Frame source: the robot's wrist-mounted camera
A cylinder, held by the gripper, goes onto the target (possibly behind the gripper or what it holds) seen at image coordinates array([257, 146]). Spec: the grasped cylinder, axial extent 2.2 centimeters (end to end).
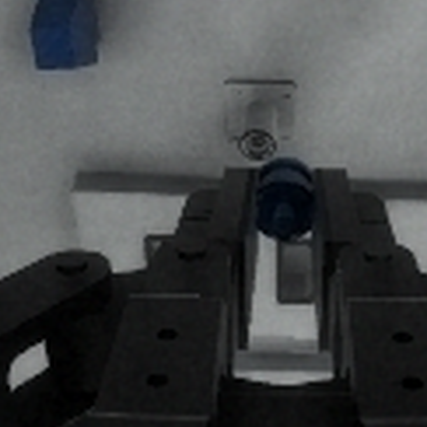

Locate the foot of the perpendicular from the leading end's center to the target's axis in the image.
(254, 173)

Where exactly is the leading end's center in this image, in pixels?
(284, 187)

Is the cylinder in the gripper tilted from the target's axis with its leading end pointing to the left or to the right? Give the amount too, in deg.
0°

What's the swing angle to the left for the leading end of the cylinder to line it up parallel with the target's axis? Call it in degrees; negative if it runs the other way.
0

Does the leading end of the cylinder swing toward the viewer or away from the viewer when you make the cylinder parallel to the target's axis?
toward

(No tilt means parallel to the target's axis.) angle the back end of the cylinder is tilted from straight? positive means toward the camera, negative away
+15°

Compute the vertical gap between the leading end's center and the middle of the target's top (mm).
11.5

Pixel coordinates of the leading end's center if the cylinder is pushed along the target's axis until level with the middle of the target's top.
(285, 159)

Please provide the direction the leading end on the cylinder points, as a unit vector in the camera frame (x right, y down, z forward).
[-0.03, -0.27, 0.96]
